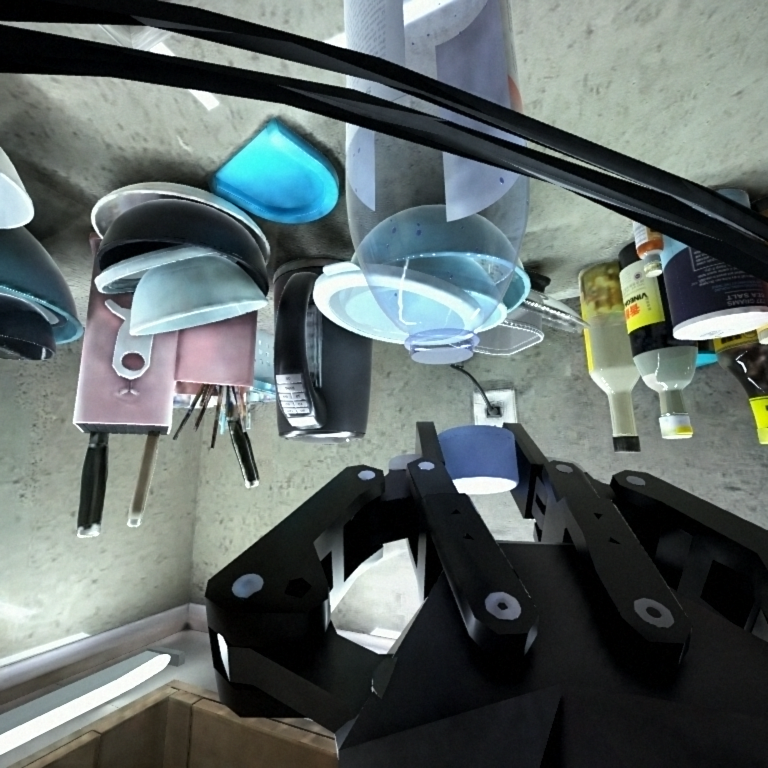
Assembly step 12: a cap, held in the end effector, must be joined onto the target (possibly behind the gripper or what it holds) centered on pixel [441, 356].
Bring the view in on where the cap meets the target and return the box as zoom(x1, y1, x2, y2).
zoom(340, 310, 580, 550)
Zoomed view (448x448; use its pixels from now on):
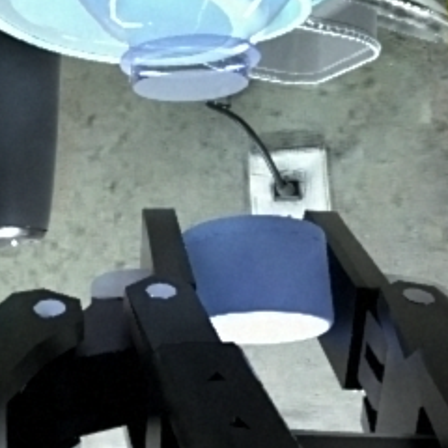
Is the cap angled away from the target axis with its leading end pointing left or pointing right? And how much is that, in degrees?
1° left
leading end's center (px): (249, 239)
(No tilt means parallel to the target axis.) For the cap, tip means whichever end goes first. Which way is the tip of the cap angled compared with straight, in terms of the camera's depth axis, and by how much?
Away from the camera, 15°
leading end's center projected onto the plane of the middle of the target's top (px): (240, 85)
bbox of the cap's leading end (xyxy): [177, 213, 324, 261]
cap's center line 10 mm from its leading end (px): (253, 286)
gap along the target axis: 33.5 mm
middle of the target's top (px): (190, 86)
